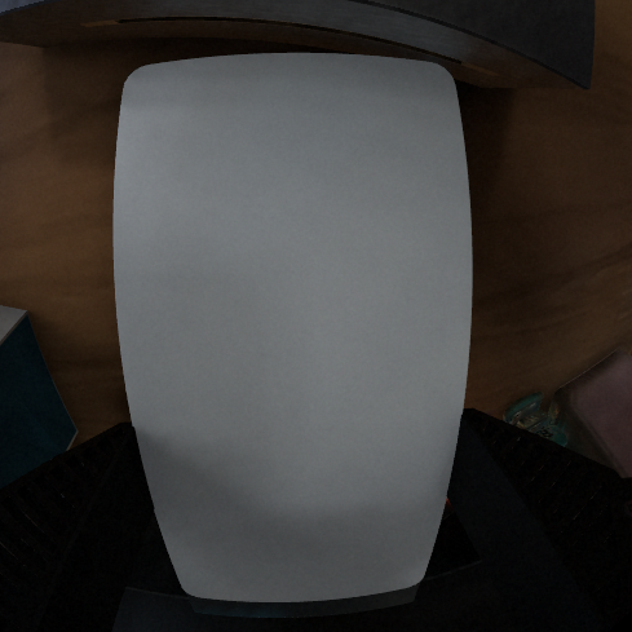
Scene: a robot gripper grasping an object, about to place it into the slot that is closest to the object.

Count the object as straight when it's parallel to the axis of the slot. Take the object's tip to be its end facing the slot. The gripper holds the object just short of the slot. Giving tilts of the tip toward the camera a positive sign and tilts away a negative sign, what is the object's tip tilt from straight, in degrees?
-23°

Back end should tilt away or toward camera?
away

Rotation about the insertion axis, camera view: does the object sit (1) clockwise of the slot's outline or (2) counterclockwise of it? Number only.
2

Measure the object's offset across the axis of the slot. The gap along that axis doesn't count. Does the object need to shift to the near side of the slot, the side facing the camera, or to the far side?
near

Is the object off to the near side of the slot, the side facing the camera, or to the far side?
far

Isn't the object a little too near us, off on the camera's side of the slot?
No

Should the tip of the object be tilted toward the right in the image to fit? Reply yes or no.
yes

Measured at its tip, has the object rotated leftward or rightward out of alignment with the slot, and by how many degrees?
Leftward, 7°
